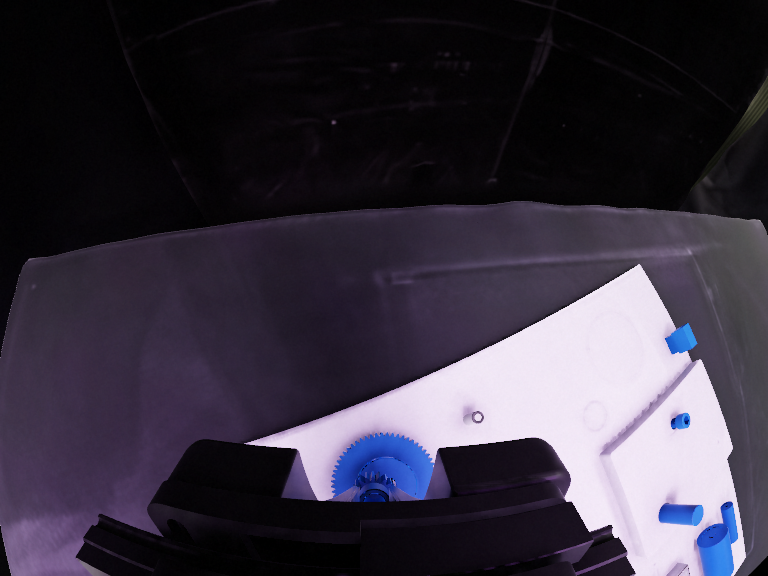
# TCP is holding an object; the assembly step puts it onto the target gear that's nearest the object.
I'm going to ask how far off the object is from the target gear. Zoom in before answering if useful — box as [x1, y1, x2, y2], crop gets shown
[290, 420, 440, 570]
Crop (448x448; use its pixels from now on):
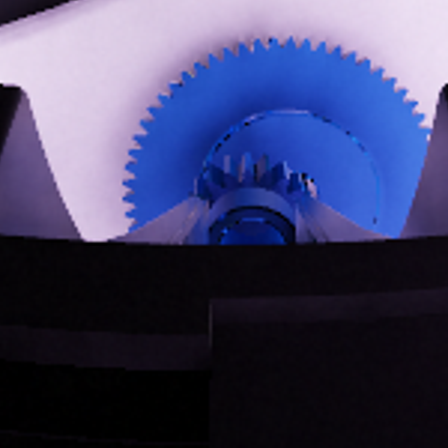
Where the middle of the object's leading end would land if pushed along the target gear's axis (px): x=248, y=204
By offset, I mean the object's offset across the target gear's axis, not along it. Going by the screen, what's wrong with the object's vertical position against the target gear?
It's low
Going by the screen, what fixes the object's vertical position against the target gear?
Bring it higher
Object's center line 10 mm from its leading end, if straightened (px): x=252, y=218
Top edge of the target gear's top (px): x=289, y=111
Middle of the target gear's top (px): x=289, y=198
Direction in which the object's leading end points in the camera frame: [-0.05, 0.27, 0.96]
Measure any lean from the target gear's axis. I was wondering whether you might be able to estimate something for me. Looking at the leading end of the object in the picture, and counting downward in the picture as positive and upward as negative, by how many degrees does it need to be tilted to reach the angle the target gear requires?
+10°
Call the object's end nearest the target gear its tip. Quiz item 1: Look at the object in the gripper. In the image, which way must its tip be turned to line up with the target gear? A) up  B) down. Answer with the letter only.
B
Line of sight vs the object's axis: 19°
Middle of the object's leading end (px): x=250, y=209
